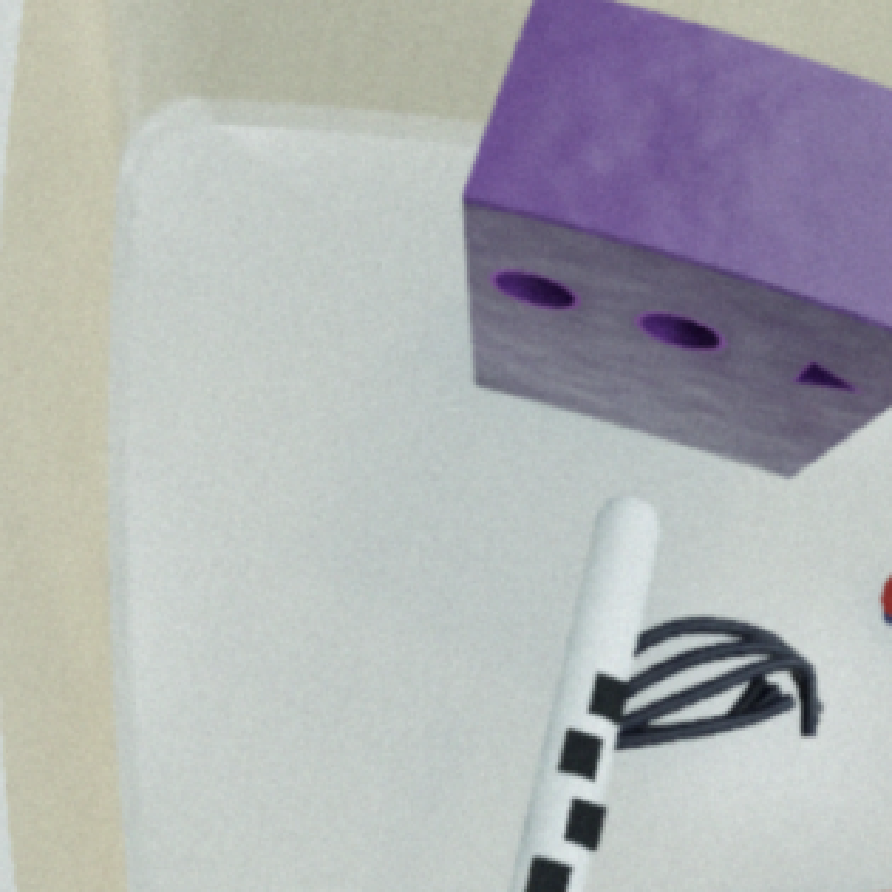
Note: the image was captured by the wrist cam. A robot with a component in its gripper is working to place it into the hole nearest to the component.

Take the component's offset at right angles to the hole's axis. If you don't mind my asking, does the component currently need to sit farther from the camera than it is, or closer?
closer
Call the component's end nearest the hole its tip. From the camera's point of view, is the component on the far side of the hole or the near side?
The far side
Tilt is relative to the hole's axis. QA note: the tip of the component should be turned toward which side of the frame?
Right
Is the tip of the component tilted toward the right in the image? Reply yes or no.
no
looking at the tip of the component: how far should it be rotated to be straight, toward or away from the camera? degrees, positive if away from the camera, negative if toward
-18°
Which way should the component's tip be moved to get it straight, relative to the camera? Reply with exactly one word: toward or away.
toward
